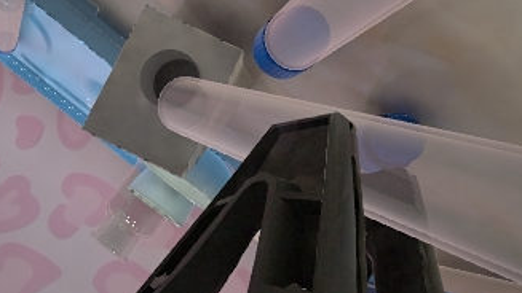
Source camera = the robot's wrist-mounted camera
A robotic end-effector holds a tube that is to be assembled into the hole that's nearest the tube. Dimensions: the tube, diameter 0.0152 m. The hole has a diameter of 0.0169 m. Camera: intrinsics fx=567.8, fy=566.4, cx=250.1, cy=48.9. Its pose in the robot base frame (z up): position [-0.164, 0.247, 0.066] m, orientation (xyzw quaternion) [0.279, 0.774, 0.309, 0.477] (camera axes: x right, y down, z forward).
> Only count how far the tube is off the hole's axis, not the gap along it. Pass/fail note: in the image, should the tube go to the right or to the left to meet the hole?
To the left

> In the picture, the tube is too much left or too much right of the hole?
Too much right

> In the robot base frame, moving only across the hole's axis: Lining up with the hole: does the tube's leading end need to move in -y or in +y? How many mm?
-y, 8.2 mm

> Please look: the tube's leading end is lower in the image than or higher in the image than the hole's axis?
lower

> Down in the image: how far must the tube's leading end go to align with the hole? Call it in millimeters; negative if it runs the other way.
-7.4

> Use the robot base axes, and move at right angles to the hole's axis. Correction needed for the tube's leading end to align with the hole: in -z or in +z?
-z

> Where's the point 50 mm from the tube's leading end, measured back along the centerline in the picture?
(281, 135)

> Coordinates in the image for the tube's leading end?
(184, 104)

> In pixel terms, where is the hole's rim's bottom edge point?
(169, 109)

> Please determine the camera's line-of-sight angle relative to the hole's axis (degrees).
8°

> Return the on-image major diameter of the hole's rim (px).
61 px

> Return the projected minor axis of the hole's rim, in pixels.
59 px

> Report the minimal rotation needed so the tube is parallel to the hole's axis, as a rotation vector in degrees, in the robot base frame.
[4, 11, 26]

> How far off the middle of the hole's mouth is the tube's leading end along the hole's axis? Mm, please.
Unclear when looking along the axis: about 1 to 19 mm. A side view would settle it.

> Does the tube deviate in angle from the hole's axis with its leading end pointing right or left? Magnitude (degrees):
left, 27°

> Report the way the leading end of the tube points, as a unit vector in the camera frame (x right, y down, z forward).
[-0.47, -0.03, 0.88]

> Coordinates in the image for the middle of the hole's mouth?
(169, 79)

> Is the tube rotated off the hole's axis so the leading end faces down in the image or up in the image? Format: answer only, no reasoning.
up

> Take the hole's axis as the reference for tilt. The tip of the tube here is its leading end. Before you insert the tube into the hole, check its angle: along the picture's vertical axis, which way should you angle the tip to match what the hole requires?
Down

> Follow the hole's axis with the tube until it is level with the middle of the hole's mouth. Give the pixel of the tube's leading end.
(187, 105)

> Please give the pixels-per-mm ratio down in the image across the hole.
3.5

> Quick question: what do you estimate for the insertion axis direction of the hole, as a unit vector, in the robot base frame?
[0.93, 0.28, -0.25]

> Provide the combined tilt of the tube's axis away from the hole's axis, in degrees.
28°
